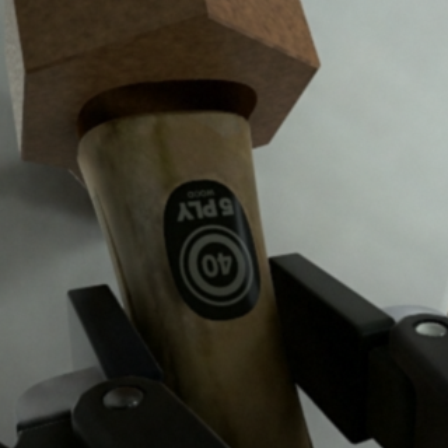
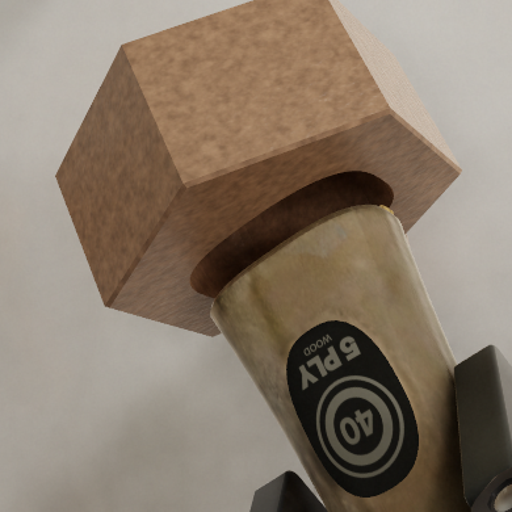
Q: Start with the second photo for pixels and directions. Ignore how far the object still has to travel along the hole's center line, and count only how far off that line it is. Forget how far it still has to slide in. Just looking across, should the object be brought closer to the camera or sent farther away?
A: closer
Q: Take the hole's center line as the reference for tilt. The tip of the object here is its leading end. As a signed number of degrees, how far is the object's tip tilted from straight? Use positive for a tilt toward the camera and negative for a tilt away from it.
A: +2°
